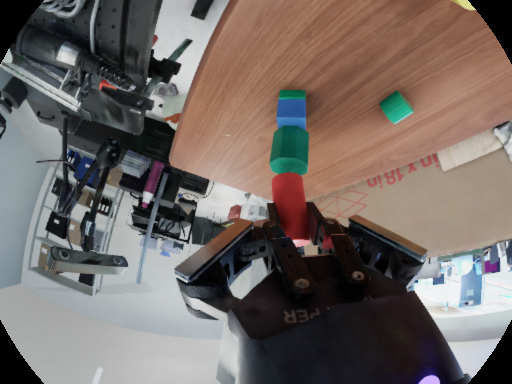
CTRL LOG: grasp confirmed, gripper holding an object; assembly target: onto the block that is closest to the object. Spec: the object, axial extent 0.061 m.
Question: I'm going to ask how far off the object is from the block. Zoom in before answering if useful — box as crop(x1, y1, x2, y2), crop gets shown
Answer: crop(210, 120, 350, 260)
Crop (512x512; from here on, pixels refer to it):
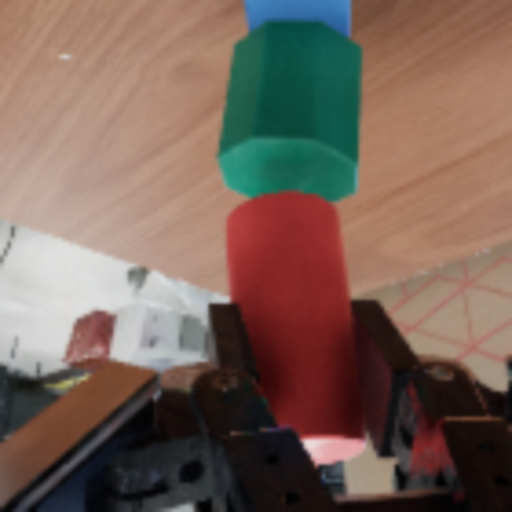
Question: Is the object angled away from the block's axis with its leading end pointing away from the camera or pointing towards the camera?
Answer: Away
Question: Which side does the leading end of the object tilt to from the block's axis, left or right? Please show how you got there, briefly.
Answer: Leading end at (282, 222)
50 mm back along its center line: (298, 408)
If it were straight, that would be at (263, 412)
The difference has a component of 34.0 px right
At about 4.28 px/mm, that's 34.0 / 4.28 = 7.9 mm
Its back end leans asin(7.9 / 50) = 9° that way, so its leading end points left
=> Left
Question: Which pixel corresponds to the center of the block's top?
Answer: (288, 177)
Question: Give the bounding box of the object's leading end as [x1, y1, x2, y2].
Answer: [225, 190, 339, 250]
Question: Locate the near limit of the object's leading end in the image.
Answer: (284, 189)
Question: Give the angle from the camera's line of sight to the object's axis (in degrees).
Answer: 59
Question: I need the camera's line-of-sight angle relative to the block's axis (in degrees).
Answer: 60
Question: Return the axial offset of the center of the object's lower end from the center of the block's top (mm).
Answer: 14.3
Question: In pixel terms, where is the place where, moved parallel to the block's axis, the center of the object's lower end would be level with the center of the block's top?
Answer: (286, 174)
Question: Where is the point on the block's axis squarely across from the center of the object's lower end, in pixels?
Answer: (284, 224)
